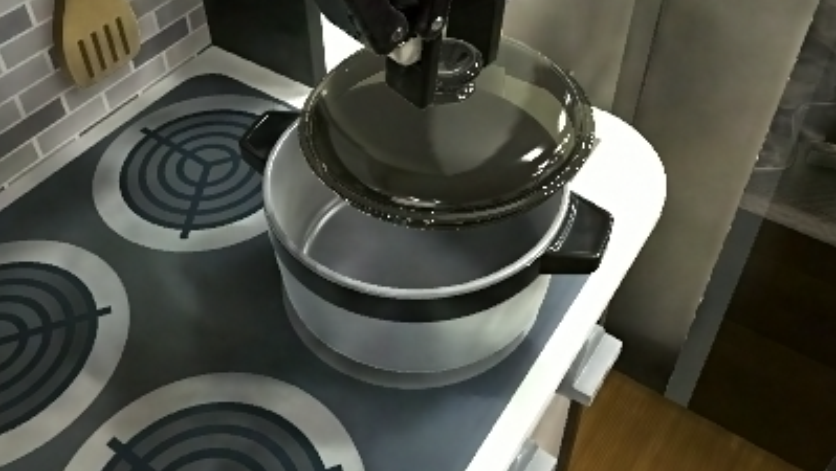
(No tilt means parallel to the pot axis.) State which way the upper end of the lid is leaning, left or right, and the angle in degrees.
Left, 2 degrees
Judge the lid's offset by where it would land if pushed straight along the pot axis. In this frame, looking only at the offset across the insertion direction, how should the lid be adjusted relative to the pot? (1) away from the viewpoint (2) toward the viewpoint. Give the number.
2
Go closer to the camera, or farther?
Closer.
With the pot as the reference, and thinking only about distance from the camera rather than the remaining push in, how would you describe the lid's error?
Further from the camera than the target
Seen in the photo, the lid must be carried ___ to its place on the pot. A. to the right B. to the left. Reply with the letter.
B
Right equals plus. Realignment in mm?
-12 mm
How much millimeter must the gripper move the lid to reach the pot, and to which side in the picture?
12 mm to the left
